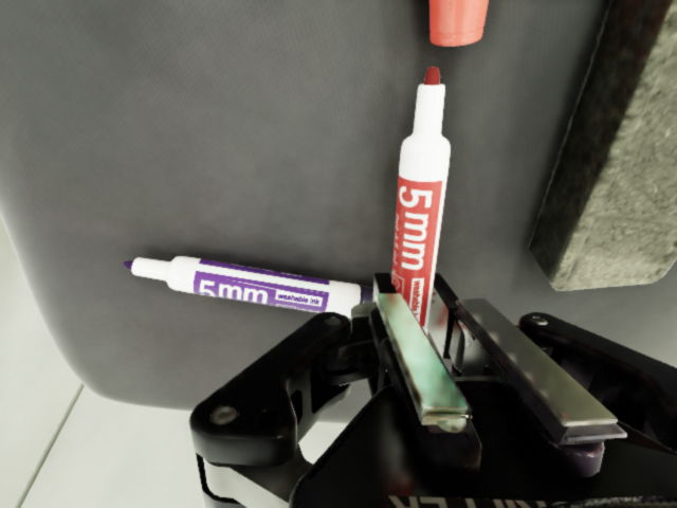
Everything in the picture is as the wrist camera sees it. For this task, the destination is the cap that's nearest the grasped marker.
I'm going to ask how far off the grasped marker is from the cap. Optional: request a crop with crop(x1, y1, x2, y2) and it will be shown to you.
crop(360, 0, 550, 190)
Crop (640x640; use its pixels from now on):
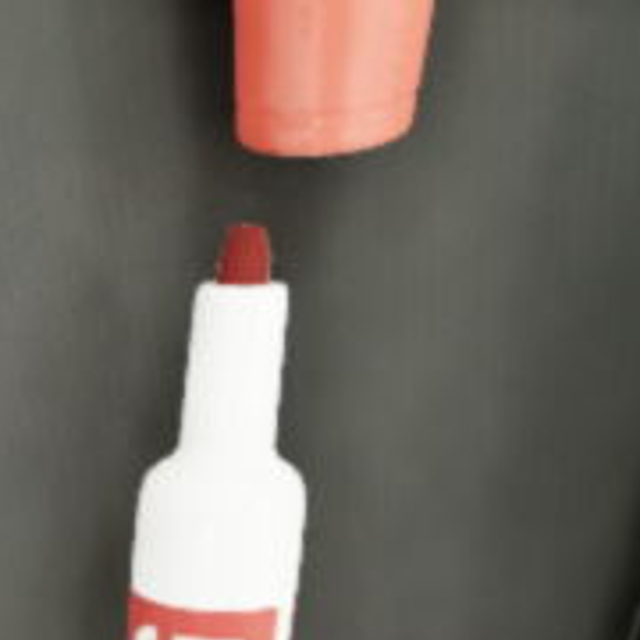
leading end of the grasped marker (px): [248, 225]
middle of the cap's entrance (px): [322, 133]
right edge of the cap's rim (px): [399, 127]
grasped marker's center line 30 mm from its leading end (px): [217, 540]
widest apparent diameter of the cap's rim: 152 px
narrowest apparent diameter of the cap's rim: 37 px
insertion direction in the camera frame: [-0.12, -0.74, -0.66]
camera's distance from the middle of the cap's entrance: 13.8 cm
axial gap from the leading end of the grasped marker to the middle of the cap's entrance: 6 mm
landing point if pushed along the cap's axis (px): [251, 151]
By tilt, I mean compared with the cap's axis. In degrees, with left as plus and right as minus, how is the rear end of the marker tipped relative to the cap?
+3°
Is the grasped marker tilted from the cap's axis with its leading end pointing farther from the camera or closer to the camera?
farther
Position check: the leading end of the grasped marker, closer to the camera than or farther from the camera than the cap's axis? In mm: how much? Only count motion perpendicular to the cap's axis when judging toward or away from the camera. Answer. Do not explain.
closer, 4 mm
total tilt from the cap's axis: 15°
